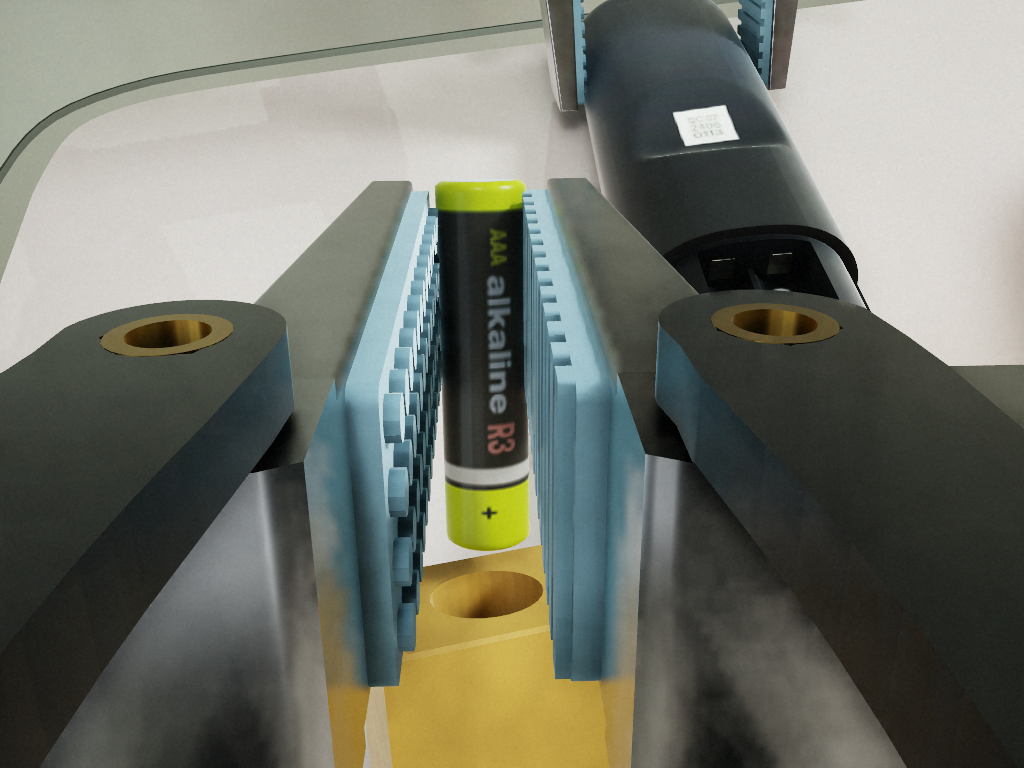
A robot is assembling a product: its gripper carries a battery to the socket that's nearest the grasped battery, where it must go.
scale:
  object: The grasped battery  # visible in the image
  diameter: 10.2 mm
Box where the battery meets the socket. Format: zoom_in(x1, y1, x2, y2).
zoom_in(250, 260, 670, 680)
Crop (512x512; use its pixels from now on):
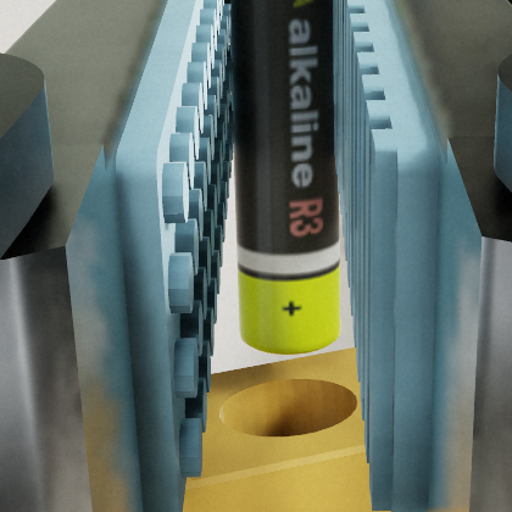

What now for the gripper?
Swing the battery's rear end 3° left and 3° away from the camera, pivoting on its leading end. Shift the battery 7.6 mm towards the camera. Then guide it straight in.

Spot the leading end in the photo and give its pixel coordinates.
(290, 346)

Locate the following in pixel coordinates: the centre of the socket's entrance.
(288, 406)

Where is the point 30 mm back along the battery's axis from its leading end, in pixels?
(283, 54)

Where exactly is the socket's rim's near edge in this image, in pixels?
(290, 436)

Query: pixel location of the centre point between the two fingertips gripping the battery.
(282, 33)

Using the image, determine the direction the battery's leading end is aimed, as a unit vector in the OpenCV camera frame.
[0.01, 0.97, 0.24]

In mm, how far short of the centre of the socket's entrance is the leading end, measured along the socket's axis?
3.1 mm

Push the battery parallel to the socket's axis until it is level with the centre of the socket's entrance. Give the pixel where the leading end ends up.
(292, 375)

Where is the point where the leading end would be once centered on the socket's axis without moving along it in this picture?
(285, 376)
